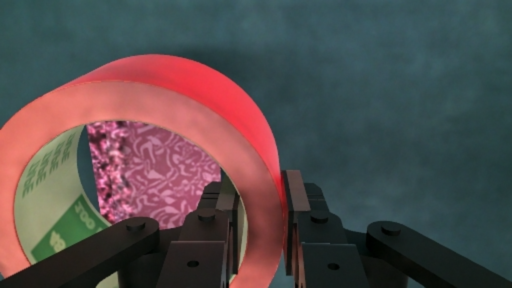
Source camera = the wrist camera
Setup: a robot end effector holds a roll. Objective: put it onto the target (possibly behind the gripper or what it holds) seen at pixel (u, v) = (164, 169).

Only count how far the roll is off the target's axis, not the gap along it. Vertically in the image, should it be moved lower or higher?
Lower
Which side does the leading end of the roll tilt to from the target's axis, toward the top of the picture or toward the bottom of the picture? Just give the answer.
Up
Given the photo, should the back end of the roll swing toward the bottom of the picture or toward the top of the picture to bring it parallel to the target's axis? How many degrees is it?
2 degrees up
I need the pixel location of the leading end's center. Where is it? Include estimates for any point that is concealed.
(164, 170)
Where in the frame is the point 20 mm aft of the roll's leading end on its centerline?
(152, 191)
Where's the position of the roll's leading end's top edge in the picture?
(154, 54)
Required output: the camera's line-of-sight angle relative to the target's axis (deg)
26
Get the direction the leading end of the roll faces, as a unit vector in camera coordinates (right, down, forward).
[0.02, -0.35, 0.94]
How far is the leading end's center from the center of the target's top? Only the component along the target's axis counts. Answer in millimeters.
29.4 mm
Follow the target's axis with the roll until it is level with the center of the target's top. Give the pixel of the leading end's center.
(178, 148)
